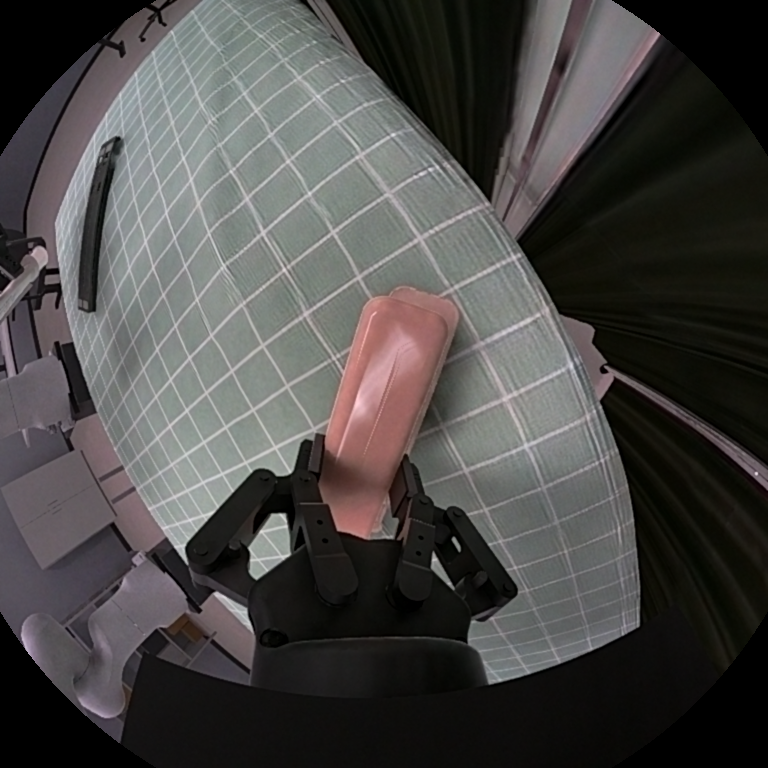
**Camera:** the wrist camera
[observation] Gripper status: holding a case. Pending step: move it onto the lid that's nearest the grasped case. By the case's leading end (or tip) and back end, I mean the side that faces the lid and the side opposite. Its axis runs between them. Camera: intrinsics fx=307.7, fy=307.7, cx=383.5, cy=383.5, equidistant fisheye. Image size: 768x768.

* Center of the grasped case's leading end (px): [357, 456]
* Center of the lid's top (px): [384, 430]
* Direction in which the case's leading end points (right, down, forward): [-0.12, -0.31, 0.94]
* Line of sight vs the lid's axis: 28°
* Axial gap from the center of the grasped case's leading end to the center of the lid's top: 34.9 mm
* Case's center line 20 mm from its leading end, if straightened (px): [344, 472]
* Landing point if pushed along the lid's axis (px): [373, 433]
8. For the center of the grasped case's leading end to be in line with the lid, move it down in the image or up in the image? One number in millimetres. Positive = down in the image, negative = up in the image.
-3.8
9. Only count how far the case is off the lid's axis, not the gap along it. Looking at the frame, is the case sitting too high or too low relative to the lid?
Too low
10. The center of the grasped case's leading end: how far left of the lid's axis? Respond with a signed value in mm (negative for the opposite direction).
+8.1
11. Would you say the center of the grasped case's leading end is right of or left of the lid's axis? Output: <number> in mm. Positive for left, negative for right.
+8.1
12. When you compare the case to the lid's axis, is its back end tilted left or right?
Right
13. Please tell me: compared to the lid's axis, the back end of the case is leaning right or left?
Right
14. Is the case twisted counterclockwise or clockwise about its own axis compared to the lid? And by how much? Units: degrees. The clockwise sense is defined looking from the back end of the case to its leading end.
Clockwise, 1°
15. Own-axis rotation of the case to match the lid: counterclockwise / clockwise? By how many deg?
Counterclockwise, 1°
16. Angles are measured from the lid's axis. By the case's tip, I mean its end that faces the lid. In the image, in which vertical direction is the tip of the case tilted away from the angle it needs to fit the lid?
Up
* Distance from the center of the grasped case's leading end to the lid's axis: 8.9 mm
